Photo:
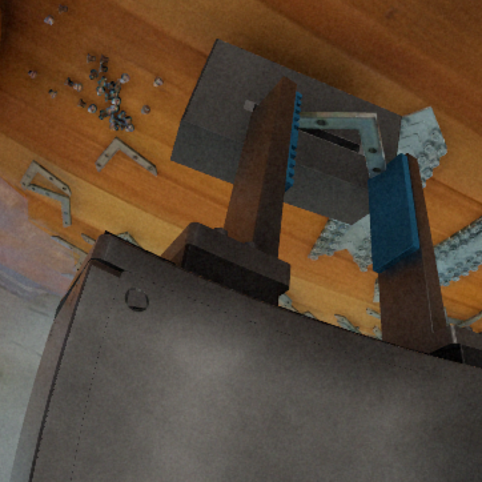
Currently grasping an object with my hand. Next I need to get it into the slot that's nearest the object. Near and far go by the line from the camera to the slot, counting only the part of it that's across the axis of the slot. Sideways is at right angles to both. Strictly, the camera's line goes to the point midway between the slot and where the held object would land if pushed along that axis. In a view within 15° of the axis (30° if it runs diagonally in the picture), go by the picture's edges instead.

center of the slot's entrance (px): x=307, y=128
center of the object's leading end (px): x=323, y=152
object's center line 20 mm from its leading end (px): x=351, y=132
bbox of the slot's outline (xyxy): [252, 103, 360, 153]
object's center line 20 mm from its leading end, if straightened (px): x=343, y=130
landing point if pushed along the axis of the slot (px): x=306, y=171
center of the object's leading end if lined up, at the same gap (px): x=324, y=108
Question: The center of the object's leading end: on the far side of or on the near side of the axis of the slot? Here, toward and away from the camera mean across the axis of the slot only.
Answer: near side
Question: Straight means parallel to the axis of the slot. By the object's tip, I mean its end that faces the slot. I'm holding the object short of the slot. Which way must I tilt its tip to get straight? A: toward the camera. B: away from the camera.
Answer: B
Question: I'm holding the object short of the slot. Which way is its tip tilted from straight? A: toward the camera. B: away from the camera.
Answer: A
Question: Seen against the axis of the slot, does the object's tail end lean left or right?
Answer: right
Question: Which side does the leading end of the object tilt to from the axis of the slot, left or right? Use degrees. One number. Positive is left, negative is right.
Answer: 8
